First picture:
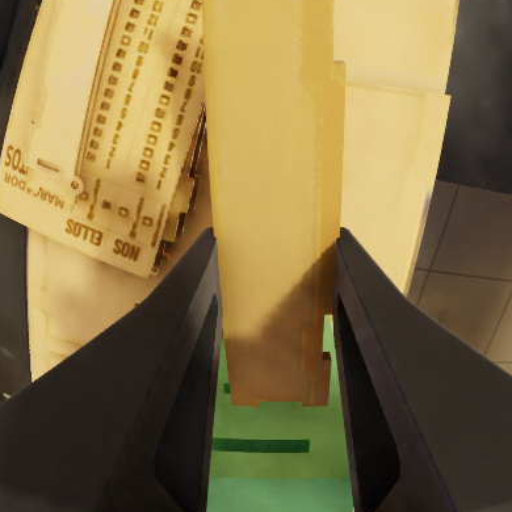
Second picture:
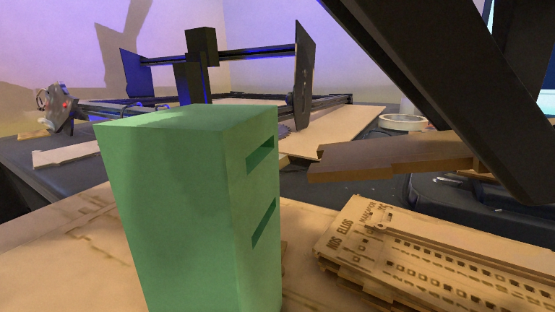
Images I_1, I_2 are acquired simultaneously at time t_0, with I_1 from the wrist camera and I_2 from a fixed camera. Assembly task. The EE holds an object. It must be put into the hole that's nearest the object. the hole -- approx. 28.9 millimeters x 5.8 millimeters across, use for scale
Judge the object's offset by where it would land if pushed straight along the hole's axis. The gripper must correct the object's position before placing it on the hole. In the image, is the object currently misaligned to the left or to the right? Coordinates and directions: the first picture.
To the right

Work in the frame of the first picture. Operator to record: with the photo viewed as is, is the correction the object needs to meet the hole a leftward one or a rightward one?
Leftward

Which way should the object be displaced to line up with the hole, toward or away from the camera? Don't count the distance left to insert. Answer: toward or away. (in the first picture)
away

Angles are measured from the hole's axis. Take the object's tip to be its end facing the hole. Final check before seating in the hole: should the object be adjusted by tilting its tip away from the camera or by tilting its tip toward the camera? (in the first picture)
It should be adjusted by tilting its tip 11° toward the camera.
